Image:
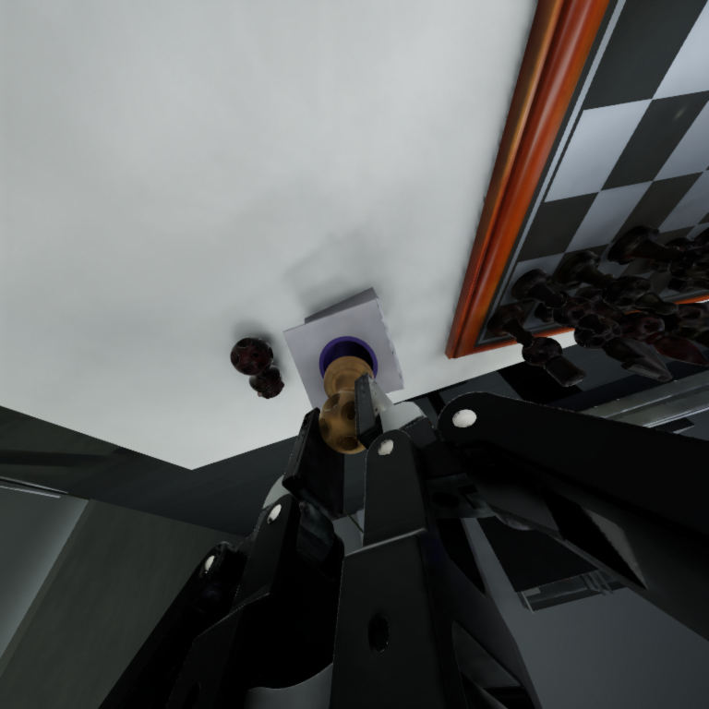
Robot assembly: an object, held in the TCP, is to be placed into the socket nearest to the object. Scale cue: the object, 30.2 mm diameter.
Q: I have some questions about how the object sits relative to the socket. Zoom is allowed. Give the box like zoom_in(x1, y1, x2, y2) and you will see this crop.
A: zoom_in(240, 290, 430, 480)
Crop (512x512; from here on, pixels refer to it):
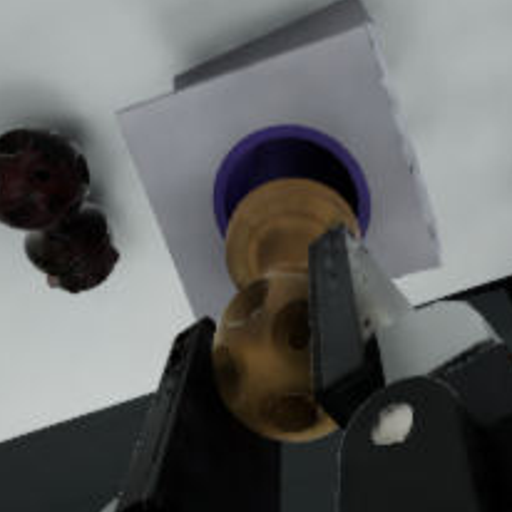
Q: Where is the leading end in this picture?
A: [293, 240]
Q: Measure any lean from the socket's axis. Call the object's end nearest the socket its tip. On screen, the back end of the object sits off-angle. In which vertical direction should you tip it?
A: Up
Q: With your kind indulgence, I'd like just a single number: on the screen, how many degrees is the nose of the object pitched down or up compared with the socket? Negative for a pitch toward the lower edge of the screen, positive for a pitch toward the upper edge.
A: +4°
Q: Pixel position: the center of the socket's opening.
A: [290, 204]
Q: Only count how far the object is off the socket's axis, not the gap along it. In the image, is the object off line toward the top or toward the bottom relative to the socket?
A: Toward the bottom
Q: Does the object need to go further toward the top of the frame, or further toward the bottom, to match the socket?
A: Further toward the top
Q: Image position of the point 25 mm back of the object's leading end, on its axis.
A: [290, 293]
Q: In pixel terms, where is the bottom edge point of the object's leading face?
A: [294, 299]
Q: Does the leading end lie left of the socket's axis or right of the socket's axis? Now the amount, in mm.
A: 2.1 mm right
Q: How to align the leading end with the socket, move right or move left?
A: Left
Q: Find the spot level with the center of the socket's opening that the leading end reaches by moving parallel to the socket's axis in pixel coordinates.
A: [298, 231]
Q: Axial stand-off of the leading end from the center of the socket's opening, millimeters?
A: 6.3 mm
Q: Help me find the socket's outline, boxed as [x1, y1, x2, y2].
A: [223, 136, 358, 269]
